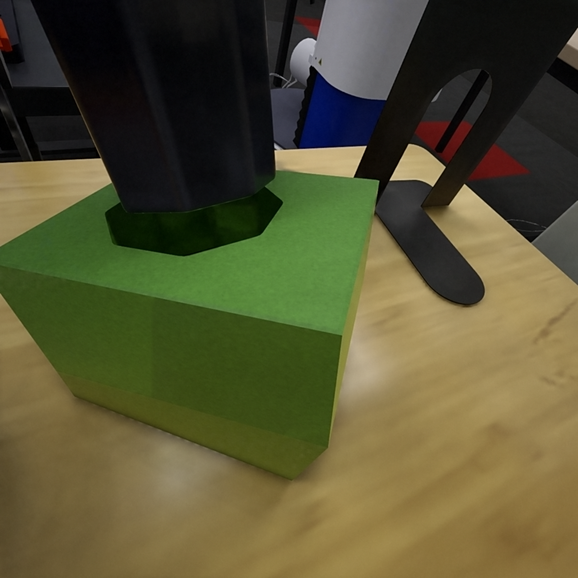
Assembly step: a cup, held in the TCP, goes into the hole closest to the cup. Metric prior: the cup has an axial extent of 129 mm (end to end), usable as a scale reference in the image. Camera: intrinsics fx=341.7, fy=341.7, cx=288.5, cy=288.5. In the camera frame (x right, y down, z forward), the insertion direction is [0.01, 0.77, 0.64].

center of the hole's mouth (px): (195, 207)
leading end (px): (199, 190)
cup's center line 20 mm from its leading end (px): (184, 129)
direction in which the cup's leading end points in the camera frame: [0.12, 0.85, 0.51]
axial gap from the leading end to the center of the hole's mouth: 5.2 mm
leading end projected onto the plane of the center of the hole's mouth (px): (202, 203)

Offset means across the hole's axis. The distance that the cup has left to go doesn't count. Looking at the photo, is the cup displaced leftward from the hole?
No

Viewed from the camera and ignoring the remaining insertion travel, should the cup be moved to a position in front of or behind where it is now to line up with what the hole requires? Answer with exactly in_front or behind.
in_front

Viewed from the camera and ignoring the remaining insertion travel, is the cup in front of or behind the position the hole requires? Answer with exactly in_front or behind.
behind

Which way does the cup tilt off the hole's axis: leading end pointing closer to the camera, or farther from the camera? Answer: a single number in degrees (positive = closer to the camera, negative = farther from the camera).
+10.1

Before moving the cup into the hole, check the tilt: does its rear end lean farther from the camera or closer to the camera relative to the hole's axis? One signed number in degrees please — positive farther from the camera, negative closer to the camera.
+10.1
